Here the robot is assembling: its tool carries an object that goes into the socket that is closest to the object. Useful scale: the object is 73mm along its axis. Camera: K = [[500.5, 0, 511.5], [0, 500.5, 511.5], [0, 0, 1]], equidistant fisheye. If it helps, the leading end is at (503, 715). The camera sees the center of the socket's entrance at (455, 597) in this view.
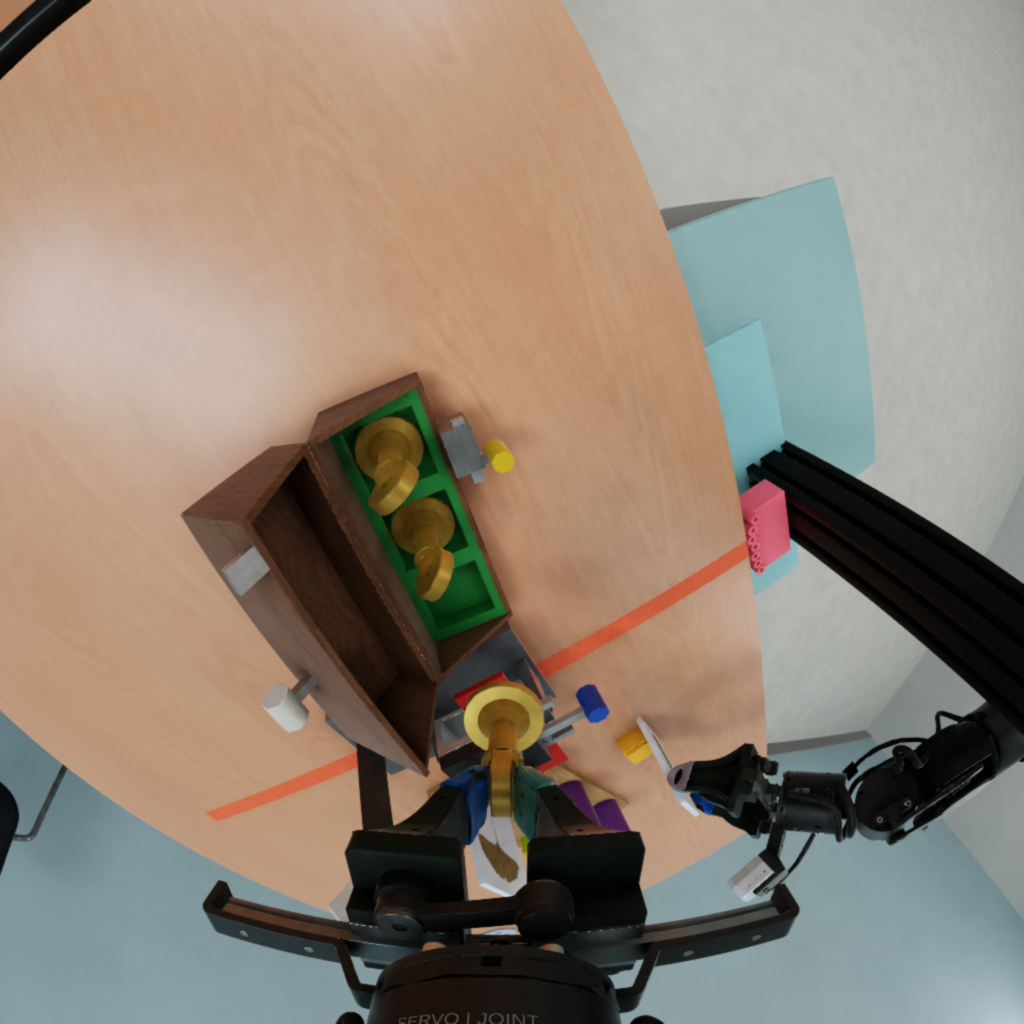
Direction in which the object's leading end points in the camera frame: [0.00, -0.09, 1.00]
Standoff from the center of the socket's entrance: 105.6 mm
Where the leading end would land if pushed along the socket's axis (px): (464, 596)

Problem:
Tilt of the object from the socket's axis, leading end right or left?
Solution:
Right

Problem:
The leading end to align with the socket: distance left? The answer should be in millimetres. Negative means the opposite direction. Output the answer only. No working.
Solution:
6.0

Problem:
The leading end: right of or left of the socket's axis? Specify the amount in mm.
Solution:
6.0 mm right

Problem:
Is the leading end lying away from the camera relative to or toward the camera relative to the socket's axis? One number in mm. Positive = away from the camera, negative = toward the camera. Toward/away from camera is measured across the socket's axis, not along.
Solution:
1.5

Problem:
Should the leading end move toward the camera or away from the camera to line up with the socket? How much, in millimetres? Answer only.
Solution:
1.5 mm toward

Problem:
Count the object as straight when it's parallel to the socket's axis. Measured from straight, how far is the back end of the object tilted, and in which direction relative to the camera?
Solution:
25°, toward the camera

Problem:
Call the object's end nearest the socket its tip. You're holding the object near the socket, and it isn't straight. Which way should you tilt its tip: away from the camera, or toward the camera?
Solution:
toward
